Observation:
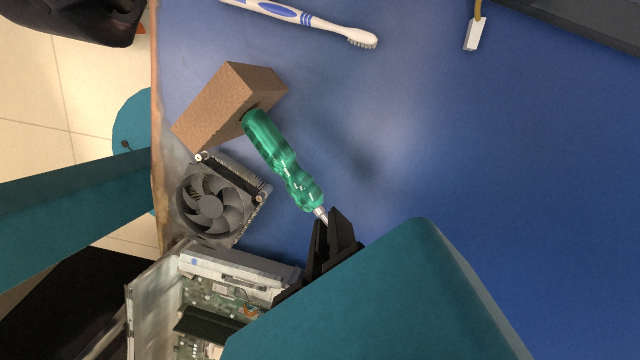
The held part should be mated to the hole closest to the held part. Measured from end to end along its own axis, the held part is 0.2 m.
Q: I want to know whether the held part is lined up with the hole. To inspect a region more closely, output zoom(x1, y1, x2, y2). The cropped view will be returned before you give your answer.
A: zoom(220, 70, 350, 200)
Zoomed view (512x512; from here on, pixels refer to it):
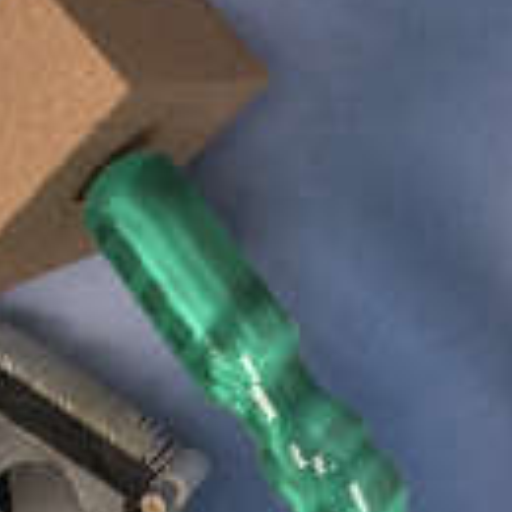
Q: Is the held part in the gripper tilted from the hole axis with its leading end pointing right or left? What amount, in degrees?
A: right, 4°
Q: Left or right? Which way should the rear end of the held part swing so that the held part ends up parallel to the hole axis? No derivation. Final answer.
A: right
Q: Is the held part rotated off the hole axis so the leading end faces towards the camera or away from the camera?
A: away
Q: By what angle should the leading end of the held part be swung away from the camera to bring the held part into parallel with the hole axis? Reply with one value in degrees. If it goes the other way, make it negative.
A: -14
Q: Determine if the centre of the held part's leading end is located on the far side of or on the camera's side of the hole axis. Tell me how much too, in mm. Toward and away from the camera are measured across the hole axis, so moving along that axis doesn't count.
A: Hard to tell from this view: probably between 3 mm to the camera's side and 13 mm to the far side. A closer look or another angle would help.
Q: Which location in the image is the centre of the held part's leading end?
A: (116, 178)
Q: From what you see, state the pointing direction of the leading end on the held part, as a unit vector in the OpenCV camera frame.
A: [-0.60, -0.79, 0.08]
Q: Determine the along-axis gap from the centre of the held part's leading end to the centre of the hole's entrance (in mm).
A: 2 mm
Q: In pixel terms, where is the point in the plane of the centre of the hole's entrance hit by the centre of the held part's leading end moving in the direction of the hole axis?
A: (110, 171)
